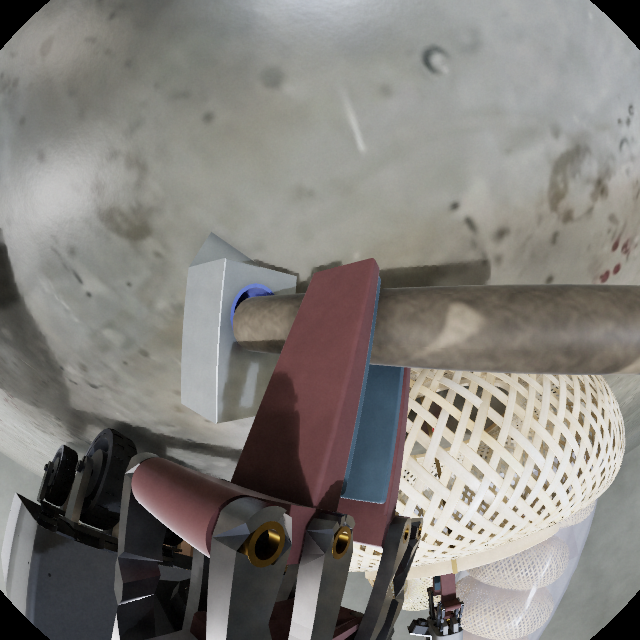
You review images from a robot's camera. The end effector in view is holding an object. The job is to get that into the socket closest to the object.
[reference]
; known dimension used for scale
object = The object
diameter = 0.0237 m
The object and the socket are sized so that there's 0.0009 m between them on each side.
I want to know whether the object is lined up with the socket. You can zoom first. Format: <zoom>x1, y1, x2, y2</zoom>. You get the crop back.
<zoom>180, 200, 420, 440</zoom>
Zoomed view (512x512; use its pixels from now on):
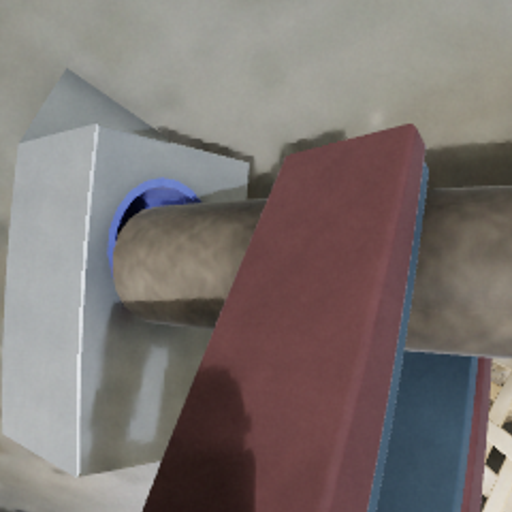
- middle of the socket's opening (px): (164, 247)
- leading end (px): (153, 264)
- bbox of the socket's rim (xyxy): [114, 186, 208, 307]
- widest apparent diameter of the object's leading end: 110 px
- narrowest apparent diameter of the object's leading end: 86 px
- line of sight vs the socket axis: 39°
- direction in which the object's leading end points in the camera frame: [-0.78, -0.01, 0.62]
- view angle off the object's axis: 38°
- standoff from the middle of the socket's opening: 0 mm
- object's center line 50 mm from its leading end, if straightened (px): (358, 277)
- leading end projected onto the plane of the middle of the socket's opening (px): (152, 264)

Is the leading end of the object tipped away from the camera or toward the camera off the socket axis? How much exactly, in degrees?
0°

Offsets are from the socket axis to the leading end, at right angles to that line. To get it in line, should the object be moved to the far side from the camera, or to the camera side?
To the far side from the camera, 3 mm.

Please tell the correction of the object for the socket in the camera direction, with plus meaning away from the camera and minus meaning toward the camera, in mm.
+3 mm

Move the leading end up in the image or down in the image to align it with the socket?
up

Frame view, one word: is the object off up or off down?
down

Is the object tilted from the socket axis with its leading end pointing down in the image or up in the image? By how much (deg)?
down, 1°
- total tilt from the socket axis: 1°
